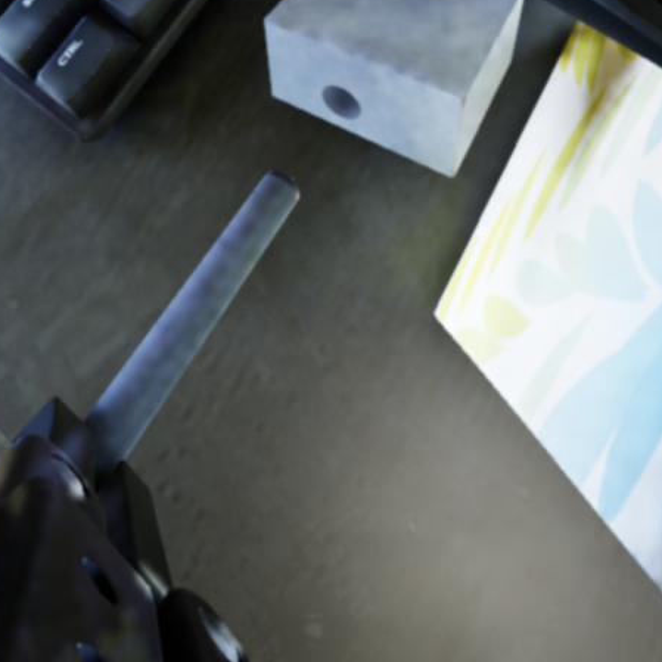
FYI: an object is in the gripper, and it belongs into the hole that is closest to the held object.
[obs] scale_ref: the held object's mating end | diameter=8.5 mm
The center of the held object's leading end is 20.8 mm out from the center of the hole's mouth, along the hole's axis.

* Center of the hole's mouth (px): [341, 102]
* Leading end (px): [288, 177]
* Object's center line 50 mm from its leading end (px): [134, 396]
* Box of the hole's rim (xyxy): [322, 85, 360, 119]
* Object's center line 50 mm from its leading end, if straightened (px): [130, 398]
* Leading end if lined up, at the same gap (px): [294, 168]
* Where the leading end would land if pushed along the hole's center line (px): [334, 113]
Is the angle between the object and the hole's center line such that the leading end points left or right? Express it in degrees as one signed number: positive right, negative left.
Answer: 0
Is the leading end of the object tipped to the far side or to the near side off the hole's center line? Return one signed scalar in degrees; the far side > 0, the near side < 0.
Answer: 4
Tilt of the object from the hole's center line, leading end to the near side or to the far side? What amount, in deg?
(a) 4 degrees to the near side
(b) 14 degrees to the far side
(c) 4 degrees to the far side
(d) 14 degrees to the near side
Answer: c
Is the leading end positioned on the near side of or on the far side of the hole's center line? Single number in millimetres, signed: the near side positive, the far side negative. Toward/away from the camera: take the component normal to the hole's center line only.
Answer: -5
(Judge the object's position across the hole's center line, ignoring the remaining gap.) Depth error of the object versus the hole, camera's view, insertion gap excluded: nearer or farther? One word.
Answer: farther
